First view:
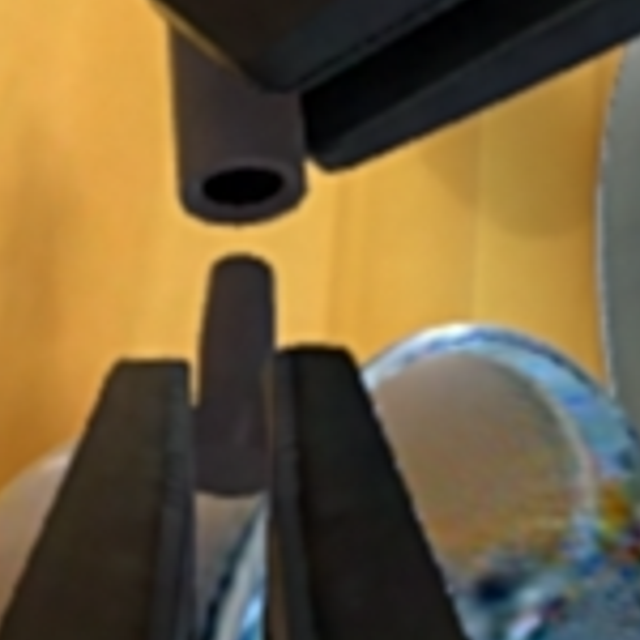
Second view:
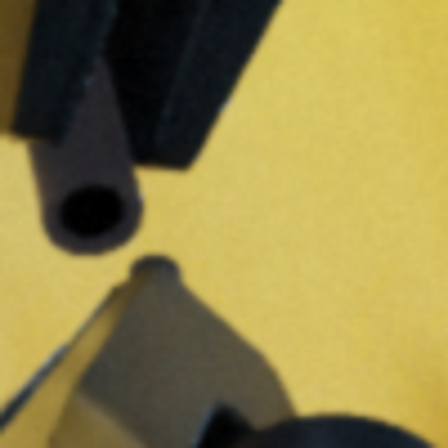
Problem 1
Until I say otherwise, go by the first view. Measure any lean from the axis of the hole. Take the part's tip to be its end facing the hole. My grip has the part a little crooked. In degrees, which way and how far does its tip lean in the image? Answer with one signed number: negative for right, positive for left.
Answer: -6°
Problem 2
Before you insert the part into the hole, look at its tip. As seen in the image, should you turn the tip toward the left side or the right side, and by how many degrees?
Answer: The left side, 6 degrees
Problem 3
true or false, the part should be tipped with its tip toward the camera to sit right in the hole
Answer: true
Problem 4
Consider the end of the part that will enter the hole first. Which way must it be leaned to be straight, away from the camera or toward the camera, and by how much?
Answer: Toward the camera, 9°
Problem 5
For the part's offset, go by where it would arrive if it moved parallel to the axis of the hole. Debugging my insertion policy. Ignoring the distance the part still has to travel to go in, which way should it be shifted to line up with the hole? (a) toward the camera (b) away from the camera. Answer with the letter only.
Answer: a
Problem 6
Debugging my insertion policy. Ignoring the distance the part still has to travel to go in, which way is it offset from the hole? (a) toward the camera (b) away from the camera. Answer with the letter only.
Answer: b
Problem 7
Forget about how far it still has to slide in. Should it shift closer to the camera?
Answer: Yes
